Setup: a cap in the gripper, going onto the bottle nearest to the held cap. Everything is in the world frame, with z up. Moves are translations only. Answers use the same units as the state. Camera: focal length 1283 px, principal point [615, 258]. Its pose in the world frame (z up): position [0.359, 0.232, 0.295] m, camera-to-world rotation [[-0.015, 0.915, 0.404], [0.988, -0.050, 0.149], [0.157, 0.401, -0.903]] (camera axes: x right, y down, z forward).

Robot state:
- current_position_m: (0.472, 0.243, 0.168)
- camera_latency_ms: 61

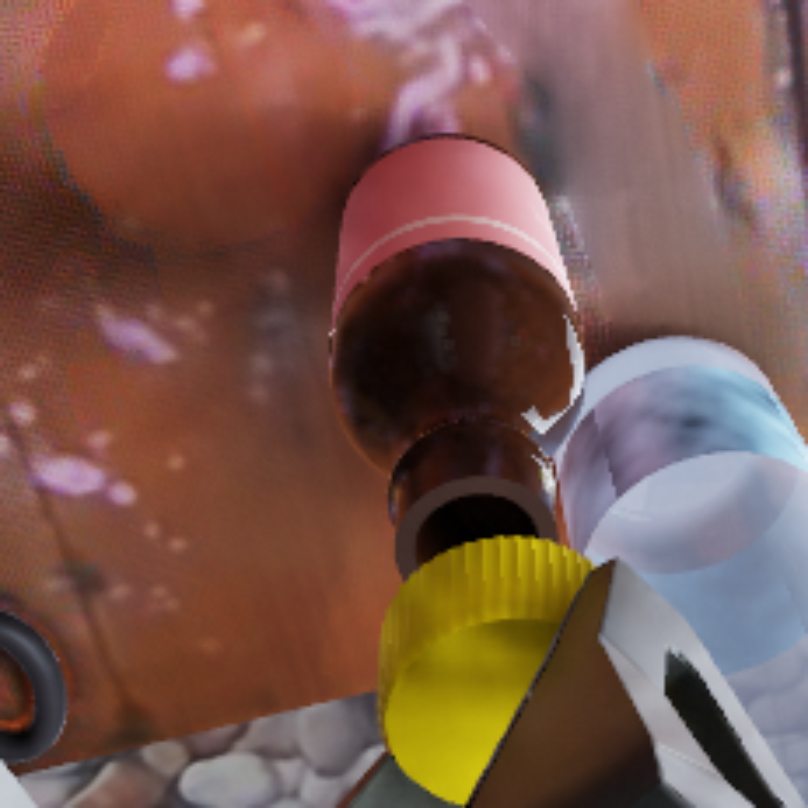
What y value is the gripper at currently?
0.243 m
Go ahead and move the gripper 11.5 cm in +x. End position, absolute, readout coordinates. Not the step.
(0.587, 0.243, 0.168)
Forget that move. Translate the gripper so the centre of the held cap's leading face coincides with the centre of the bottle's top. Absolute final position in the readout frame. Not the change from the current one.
(0.482, 0.241, 0.134)
